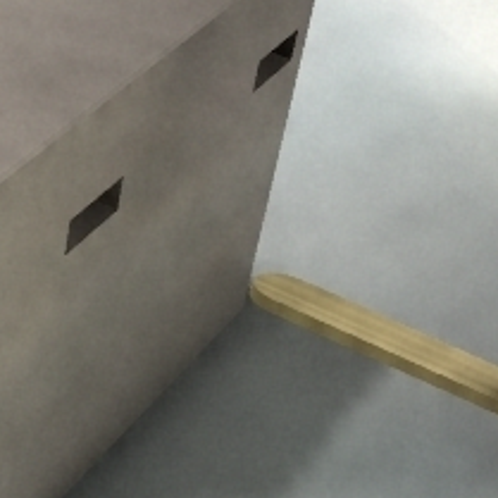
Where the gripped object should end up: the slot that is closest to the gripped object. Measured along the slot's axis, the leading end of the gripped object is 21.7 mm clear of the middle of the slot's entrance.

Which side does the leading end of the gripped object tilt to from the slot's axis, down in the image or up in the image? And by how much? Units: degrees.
0°
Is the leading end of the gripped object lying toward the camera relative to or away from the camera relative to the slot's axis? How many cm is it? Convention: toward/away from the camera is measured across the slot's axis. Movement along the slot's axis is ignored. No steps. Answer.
away, 0.1 cm
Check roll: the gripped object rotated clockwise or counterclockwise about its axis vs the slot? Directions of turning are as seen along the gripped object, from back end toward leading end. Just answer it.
clockwise
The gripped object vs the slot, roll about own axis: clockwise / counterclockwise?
clockwise
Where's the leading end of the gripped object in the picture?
(255, 282)
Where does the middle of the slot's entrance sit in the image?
(94, 215)
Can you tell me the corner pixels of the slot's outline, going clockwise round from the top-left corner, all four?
(69, 220), (123, 175), (117, 210), (64, 256)
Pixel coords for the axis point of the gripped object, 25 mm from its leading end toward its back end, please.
(444, 366)
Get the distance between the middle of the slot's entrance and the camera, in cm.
21.8 cm
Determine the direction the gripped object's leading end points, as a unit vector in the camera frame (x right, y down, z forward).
[-0.86, -0.42, 0.28]
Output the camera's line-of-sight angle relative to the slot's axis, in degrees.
69°
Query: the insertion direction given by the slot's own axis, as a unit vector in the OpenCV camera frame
[-0.87, -0.42, 0.26]
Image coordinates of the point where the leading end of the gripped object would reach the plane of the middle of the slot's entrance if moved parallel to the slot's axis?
(100, 212)
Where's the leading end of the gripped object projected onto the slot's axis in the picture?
(250, 285)
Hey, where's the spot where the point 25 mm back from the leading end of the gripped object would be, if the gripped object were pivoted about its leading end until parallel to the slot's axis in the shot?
(445, 366)
